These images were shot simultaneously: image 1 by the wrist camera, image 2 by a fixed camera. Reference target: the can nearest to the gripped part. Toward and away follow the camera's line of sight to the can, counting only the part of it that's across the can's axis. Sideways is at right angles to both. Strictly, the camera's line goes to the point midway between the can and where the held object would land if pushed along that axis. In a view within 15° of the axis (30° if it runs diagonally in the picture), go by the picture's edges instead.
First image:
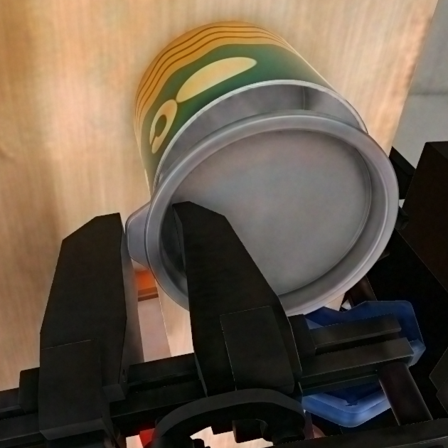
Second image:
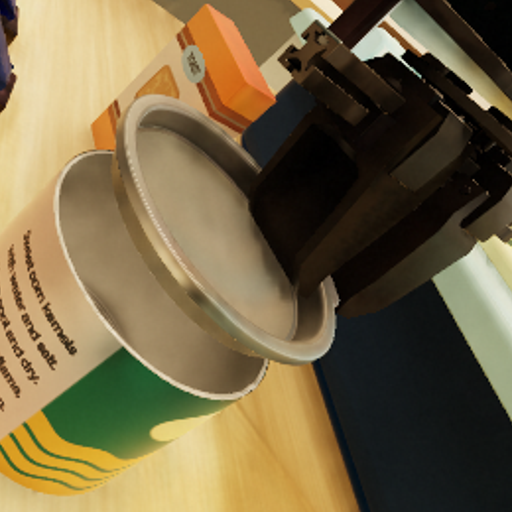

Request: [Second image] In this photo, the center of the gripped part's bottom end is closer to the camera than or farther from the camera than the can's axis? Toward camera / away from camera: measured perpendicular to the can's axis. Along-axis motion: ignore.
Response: Farther
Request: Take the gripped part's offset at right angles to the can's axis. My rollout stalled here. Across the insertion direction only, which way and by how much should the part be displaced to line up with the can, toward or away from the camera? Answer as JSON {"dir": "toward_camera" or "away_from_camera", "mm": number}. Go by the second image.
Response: {"dir": "toward_camera", "mm": 3}
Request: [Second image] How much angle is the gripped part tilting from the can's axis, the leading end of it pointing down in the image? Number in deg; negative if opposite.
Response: -3
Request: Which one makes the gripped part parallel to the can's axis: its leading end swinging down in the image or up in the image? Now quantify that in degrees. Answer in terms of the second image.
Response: Down, 3°
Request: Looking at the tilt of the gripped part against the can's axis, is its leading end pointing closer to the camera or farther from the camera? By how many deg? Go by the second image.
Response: Closer, 1°
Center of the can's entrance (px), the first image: (265, 189)
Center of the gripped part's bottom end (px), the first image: (266, 216)
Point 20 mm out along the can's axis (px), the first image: (289, 232)
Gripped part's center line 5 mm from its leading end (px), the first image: (271, 226)
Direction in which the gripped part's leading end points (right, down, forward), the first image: [-0.17, -0.60, 0.78]
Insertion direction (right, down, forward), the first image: [-0.23, -0.61, 0.76]
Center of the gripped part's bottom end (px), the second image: (206, 233)
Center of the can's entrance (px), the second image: (169, 259)
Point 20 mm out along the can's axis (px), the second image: (231, 208)
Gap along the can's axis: 10 mm
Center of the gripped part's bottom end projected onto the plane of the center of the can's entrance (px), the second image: (176, 257)
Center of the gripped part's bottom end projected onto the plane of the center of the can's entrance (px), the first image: (256, 195)
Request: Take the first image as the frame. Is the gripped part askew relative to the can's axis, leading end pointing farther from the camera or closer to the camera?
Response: Farther
